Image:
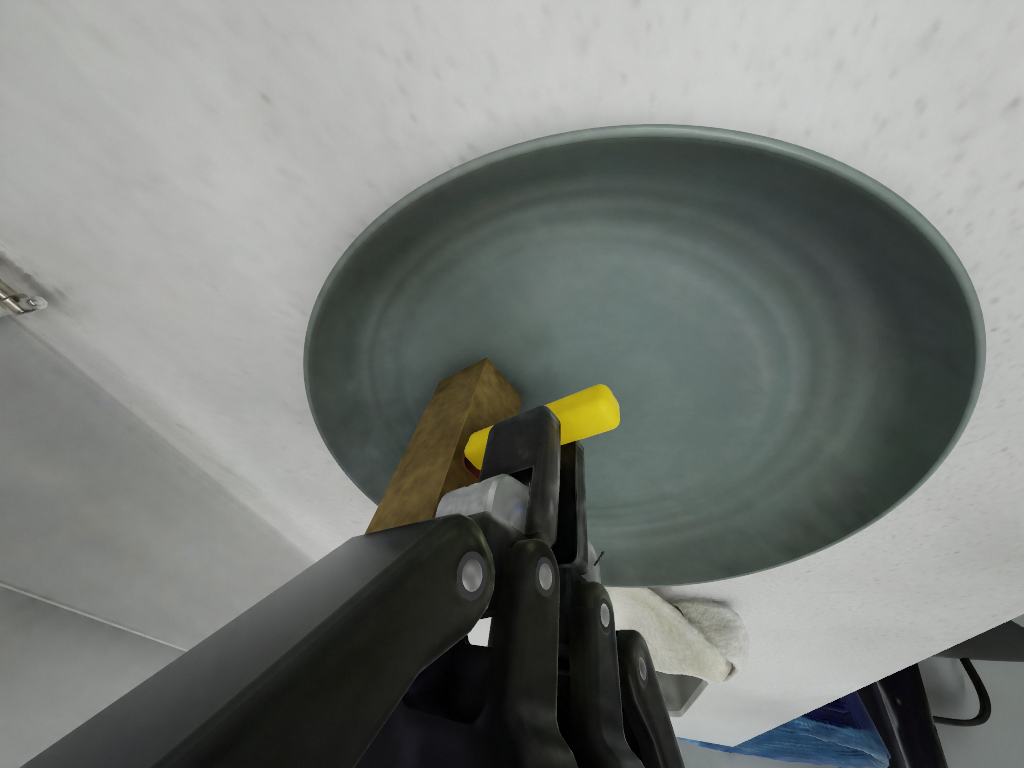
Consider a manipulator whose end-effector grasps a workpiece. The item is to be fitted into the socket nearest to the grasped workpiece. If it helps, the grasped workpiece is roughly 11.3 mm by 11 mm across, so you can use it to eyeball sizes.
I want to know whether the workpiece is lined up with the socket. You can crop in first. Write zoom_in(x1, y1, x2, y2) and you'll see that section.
zoom_in(410, 410, 510, 510)
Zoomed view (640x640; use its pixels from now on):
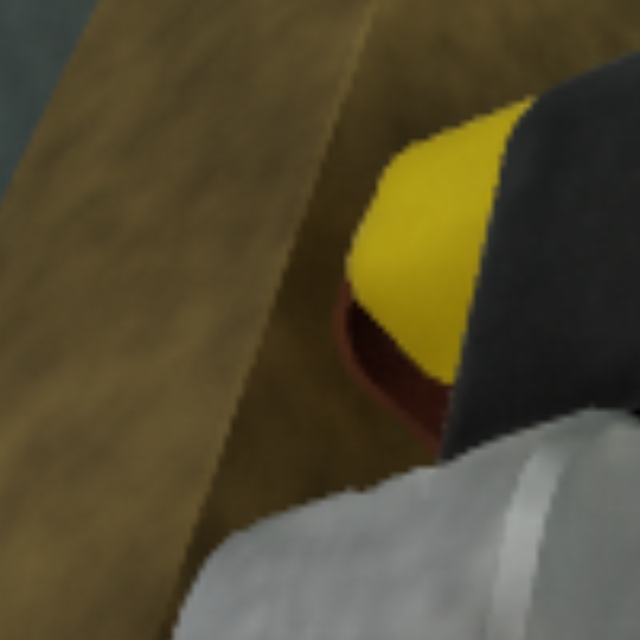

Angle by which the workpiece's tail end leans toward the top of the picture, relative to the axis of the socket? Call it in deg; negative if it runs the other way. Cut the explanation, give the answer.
0

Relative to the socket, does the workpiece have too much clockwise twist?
Yes.

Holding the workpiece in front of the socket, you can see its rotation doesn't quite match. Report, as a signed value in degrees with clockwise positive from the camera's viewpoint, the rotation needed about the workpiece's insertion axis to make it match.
-5 degrees

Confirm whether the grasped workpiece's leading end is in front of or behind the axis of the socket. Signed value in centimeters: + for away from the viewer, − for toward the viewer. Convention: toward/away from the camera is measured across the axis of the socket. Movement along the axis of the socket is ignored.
-0.40

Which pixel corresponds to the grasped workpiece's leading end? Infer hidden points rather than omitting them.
[406, 274]

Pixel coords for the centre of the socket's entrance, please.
[426, 321]

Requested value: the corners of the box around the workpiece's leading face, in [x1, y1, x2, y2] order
[317, 146, 487, 407]

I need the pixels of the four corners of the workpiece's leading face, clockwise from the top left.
[379, 146], [487, 265], [434, 407], [317, 285]

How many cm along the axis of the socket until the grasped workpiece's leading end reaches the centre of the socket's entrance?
0.28 cm

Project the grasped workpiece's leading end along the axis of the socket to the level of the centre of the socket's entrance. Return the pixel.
[369, 288]

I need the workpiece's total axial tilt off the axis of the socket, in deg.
1 deg
